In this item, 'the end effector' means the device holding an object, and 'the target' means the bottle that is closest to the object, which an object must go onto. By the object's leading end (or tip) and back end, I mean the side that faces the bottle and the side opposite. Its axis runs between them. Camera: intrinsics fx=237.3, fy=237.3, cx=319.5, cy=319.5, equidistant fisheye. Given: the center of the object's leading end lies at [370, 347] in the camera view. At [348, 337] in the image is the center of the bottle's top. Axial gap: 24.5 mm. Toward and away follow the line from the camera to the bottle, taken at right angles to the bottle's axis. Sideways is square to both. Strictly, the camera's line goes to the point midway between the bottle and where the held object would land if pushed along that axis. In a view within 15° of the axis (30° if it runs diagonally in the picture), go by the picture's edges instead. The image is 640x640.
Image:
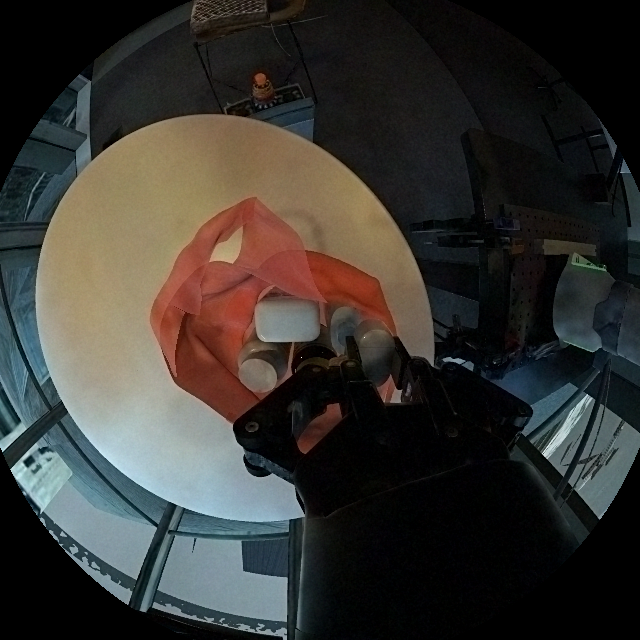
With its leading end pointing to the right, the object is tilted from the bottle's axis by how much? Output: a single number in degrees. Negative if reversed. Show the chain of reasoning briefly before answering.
Leading end at [370, 347]
20 mm back along its center line: [374, 361]
If it were straight, that would be at [377, 359]
The difference has a component of 2.7 px to the left
At about 1.51 px/mm, that's 2.7 / 1.51 = 1.8 mm
Its back end leans asin(1.8 / 20) = 5° that way, so its leading end points to the right
=> 5
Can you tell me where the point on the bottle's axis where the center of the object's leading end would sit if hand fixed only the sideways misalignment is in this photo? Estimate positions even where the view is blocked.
[354, 349]
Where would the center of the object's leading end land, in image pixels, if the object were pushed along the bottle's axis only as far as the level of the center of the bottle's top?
[363, 335]
